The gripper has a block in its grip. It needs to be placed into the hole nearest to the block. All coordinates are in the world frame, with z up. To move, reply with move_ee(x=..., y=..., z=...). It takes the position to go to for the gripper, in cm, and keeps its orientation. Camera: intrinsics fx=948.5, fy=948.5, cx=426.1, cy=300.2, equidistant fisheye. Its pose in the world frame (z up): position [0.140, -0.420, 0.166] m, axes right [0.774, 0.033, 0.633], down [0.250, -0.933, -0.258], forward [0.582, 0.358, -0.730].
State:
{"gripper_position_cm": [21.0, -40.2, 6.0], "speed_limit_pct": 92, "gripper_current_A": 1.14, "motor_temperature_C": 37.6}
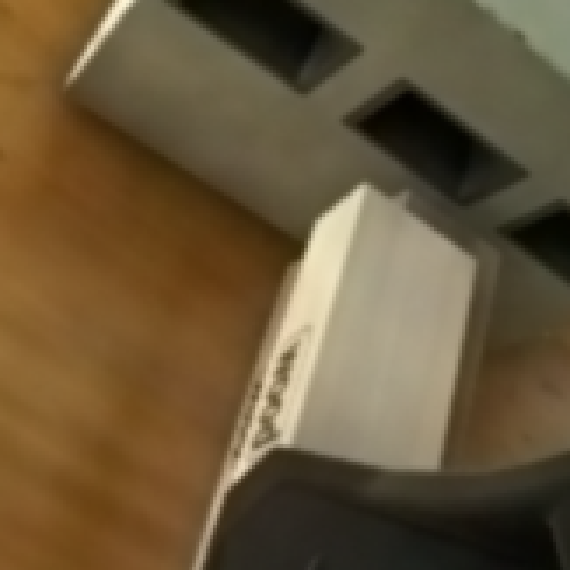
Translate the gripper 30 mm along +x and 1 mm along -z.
move_ee(x=24.0, y=-40.2, z=5.9)
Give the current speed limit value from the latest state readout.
92%
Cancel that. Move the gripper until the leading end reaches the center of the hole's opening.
move_ee(x=21.7, y=-38.2, z=6.1)
